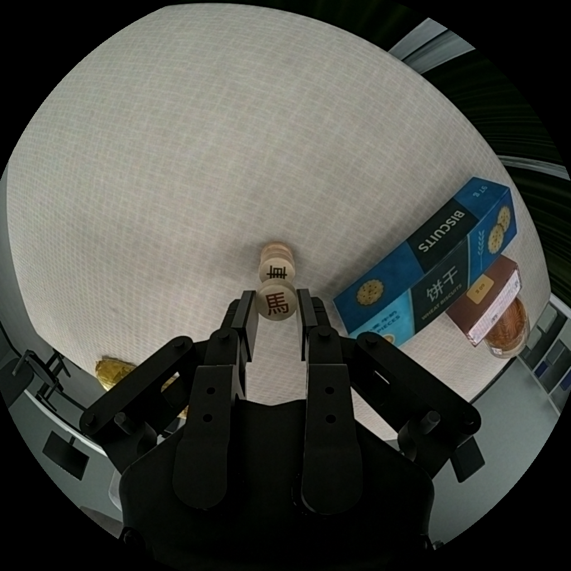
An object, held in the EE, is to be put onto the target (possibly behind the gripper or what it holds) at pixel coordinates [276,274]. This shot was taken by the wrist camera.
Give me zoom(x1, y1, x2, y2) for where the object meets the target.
zoom(240, 250, 340, 350)
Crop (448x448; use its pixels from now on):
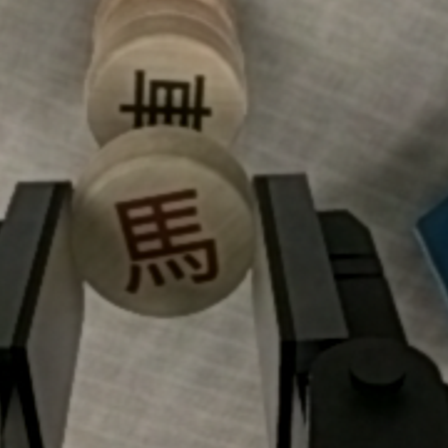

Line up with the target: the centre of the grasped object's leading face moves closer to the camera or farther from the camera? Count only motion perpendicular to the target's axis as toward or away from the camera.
Closer

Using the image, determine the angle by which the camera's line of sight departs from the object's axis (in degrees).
29

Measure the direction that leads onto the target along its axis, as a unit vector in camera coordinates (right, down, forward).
[-0.02, -0.48, 0.88]

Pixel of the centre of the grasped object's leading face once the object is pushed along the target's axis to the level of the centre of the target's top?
(166,144)

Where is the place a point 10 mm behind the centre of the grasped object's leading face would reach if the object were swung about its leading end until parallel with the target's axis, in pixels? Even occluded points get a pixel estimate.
(163,244)

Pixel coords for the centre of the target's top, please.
(165,110)

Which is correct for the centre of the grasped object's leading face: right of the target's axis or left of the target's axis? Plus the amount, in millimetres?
0.3 mm right

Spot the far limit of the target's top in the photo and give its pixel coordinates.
(163,181)

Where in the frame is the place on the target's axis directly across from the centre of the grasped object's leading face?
(163,167)

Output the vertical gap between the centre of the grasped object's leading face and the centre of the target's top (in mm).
17.6

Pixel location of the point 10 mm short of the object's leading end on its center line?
(163,241)

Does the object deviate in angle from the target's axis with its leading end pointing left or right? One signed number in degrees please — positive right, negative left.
0

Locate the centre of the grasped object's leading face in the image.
(164,204)

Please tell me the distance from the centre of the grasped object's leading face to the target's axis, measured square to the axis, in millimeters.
5.8
